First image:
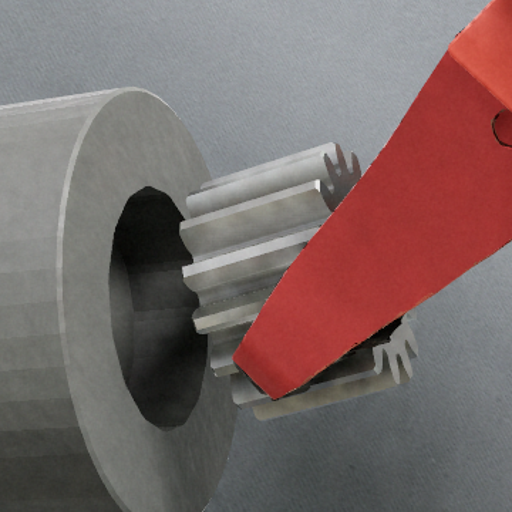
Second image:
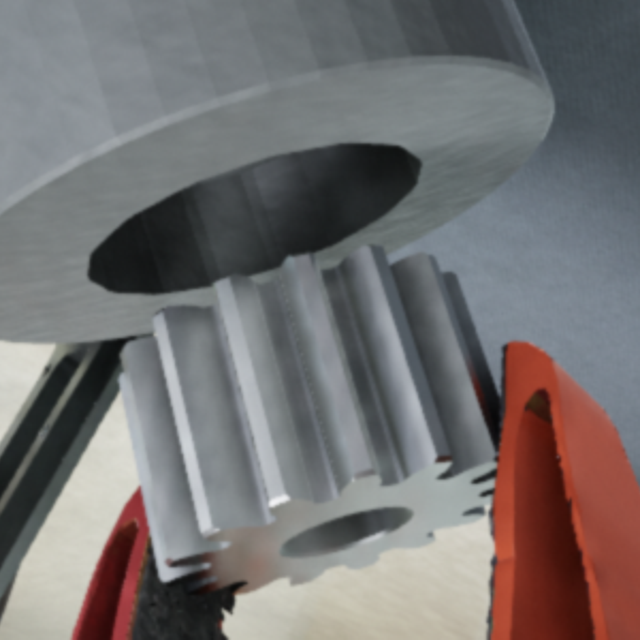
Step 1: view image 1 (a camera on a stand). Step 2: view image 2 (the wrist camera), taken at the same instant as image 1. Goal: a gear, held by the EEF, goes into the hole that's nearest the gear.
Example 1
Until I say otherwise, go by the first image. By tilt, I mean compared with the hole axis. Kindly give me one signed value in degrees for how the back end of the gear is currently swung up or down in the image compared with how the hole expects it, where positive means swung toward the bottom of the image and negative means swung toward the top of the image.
-10°
